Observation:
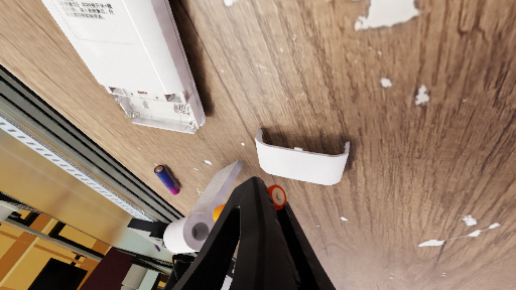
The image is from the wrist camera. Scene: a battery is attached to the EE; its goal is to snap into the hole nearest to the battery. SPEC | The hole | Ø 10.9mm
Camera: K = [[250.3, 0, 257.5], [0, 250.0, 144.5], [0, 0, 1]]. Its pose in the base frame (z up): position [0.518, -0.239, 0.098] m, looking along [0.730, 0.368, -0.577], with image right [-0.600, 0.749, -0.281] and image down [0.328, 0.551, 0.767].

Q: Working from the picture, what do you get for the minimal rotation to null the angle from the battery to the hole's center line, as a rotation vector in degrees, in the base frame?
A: [0, 5, 4]

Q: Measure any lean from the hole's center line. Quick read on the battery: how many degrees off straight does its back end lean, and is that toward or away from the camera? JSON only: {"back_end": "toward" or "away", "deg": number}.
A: {"back_end": "away", "deg": 6}

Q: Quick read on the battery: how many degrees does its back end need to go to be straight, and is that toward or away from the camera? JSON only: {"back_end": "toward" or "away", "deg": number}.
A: {"back_end": "toward", "deg": 6}

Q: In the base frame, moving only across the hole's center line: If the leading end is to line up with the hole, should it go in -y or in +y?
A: +y

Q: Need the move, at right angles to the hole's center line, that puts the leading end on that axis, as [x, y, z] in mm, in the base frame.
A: [-0.2, 5.0, 3.4]

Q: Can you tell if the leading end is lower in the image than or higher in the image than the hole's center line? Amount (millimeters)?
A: Higher, 5.7 mm

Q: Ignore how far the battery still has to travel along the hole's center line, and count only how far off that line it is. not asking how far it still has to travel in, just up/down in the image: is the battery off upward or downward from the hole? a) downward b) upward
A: b

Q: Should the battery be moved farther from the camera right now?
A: Yes
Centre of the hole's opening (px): [200, 231]
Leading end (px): [220, 215]
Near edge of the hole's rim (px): [192, 233]
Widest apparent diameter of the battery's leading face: 20 px
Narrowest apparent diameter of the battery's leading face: 16 px
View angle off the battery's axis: 35°
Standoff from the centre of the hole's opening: 32.4 mm
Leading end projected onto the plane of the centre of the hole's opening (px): [196, 222]
